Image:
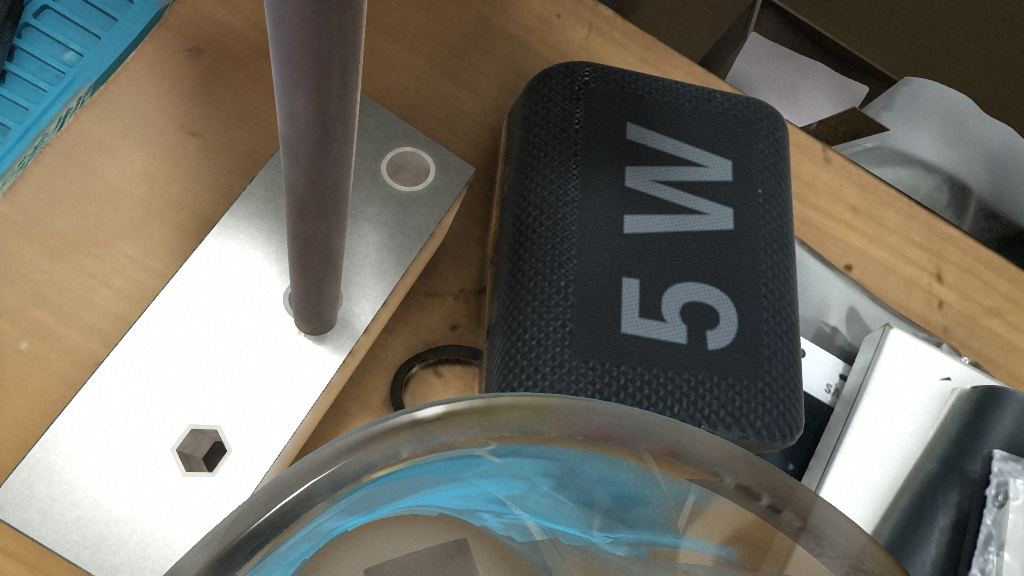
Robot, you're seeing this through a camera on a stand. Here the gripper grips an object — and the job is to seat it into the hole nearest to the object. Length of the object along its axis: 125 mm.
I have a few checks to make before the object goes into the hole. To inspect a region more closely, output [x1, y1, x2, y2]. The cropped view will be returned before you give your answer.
[240, 240, 390, 390]
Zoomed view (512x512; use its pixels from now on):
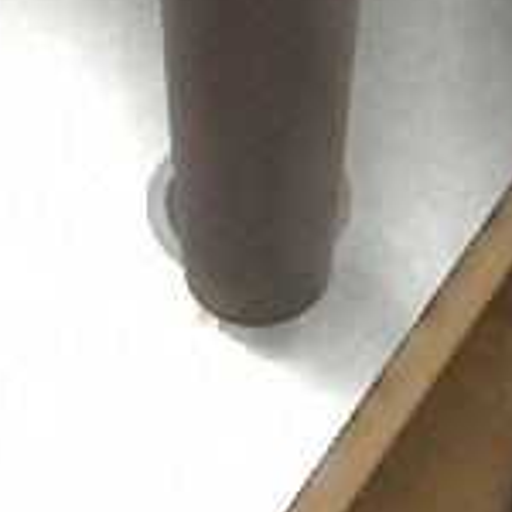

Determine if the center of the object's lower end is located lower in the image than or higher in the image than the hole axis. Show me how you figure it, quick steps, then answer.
Leading end at x=259, y=269, hole at x=249, y=199
Gap along the axis ≈ 1.2 mm
Pushed straight in, it lands at x=259, y=274
Its miss has a component of 74.6 px toward the bottom of the picture
Scale that way ≈ 17.64 px/mm
Offset = 74.6 / 17.64 = 4.2 mm
Answer: Lower

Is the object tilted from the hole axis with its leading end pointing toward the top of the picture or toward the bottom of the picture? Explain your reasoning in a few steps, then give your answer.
Leading end at x=259, y=269
30 mm back along its center line: x=258, y=84
If it were straight, that would be at x=256, y=119
The difference has a component of 35.6 px toward the top of the picture
At about 21.88 px/mm, that's 35.6 / 21.88 = 1.6 mm
Its upper end leans asin(1.6 / 30) = 3° that way, so its leading end points toward the bottom of the picture
Answer: Down
